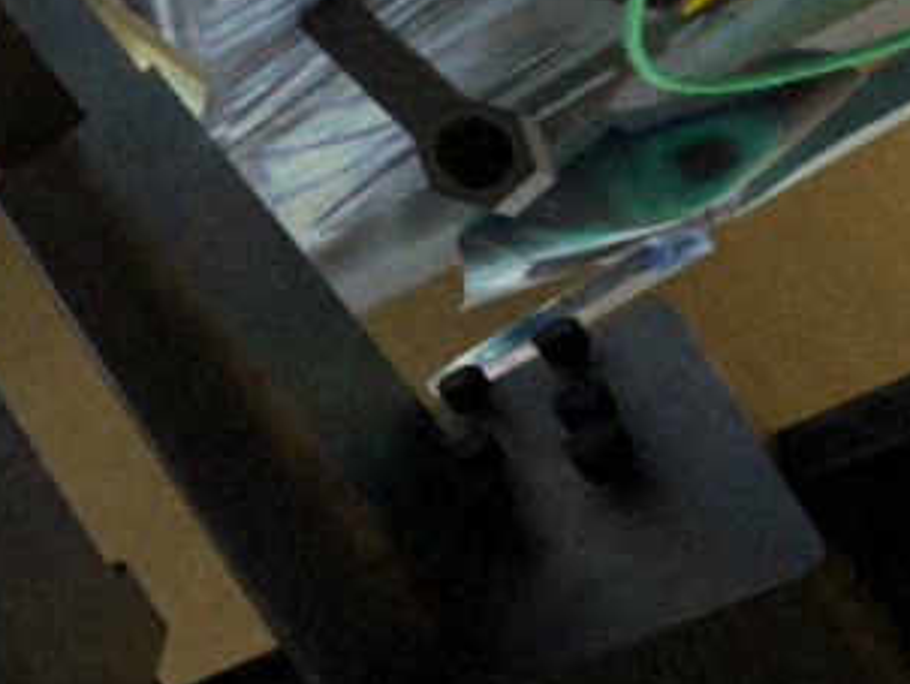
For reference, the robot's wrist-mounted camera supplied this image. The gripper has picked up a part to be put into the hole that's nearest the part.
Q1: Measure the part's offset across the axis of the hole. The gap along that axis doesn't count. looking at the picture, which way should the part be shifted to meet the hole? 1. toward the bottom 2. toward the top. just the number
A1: 2

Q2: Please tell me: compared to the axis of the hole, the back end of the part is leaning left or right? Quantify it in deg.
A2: Hard to tell from this view: somewhere between 13° left and 32° right. A closer look or another angle would help.

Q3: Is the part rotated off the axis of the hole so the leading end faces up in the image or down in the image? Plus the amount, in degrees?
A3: Hard to tell from this view: probably between 25° up and 20° down. A closer look or another angle would help.
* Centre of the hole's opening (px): (472, 152)
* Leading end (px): (159, 99)
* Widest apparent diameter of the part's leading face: 104 px
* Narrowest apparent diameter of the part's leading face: 90 px
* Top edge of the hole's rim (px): (466, 115)
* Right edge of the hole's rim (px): (512, 149)

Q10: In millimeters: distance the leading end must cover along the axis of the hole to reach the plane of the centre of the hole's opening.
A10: Unclear from nearly end-on: about 118 to 149 mm. A side view would help.
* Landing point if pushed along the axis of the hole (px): (407, 169)
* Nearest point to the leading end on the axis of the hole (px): (254, 68)
